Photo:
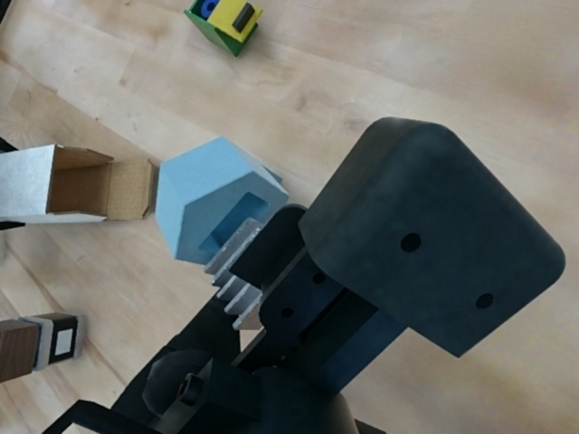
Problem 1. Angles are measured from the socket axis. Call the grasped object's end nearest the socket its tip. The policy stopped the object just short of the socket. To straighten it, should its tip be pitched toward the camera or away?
Its tip should be pitched toward the camera.
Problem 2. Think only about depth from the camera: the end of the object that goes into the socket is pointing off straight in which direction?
Away from the camera
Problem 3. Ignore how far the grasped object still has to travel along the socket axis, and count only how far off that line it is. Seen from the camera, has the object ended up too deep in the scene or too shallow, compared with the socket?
Too deep
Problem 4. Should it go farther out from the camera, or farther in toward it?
Farther in toward the camera, 14.0 mm.
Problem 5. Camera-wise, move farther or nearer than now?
Nearer
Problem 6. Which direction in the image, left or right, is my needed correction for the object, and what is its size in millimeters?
Right, 6.1 mm
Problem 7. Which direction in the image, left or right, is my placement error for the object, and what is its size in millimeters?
Left, 6.1 mm
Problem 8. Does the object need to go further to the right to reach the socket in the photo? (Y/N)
Y
